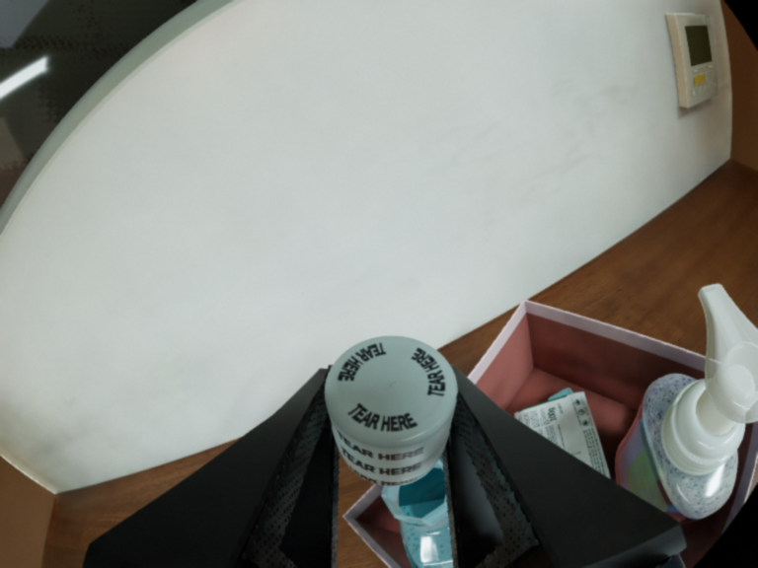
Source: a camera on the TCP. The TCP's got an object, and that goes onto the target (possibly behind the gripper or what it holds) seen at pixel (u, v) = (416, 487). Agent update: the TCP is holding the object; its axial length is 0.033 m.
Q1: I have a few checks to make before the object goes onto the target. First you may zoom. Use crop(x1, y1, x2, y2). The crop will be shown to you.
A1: crop(260, 298, 530, 568)
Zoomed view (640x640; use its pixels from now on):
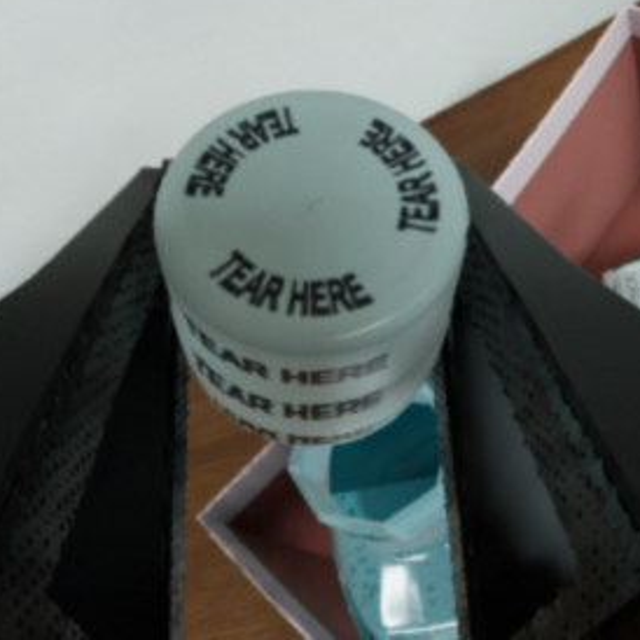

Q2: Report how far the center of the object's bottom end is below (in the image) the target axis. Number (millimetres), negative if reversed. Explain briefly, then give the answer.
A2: Leading end at [312, 334], target at [370, 449]
Gap along the axis ≈ 22.7 mm
Pushed straight on, it lands at [369, 387]
Its miss has a component of 61.8 px toward the top of the picture
Scale that way ≈ 6.02 px/mm
Offset = 61.8 / 6.02 = 10.3 mm
Final answer: -10.3

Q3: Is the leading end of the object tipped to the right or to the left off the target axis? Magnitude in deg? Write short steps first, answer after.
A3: Leading end at [312, 334]
30 mm back along its center line: [311, 215]
If it were straight, that would be at [200, 223]
The difference has a component of 103.8 px to the right
At about 9.27 px/mm, that's 103.8 / 9.27 = 11.2 mm
Its back end leans asin(11.2 / 30) = 22° that way, so its leading end points to the left
Final answer: 22° left
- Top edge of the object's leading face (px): [310, 233]
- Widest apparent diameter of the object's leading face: 243 px
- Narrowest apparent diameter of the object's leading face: 214 px
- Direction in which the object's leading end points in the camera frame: [0.04, 0.77, 0.63]
